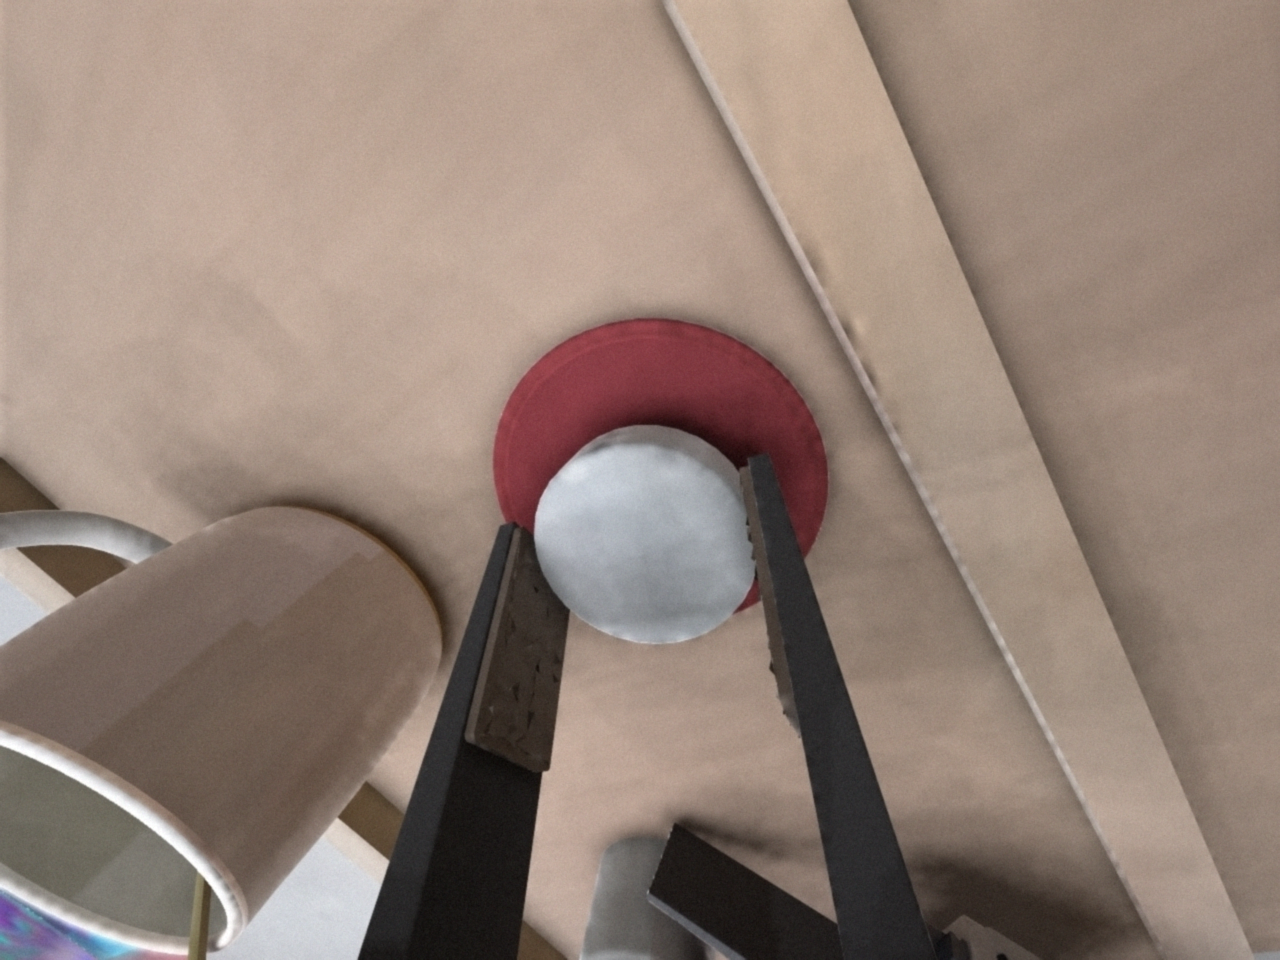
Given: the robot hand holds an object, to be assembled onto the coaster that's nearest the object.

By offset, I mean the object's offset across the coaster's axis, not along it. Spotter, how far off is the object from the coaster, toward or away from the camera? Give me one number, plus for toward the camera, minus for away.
-1 mm

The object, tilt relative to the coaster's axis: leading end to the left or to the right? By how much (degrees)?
2.4 deg right

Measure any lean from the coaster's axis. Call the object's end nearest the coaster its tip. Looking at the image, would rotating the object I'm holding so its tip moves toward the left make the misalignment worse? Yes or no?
No

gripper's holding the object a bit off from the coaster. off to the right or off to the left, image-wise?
to the right

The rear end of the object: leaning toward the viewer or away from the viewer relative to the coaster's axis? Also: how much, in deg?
2.7 deg toward

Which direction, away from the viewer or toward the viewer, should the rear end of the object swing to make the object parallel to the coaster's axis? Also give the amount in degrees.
2.7 deg away
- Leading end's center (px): (652, 521)
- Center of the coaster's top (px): (651, 494)
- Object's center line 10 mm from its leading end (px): (644, 541)
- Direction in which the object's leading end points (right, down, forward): [0.19, -0.36, 0.91]
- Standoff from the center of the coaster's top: 11 mm
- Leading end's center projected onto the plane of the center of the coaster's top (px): (658, 500)
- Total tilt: 3.6 deg
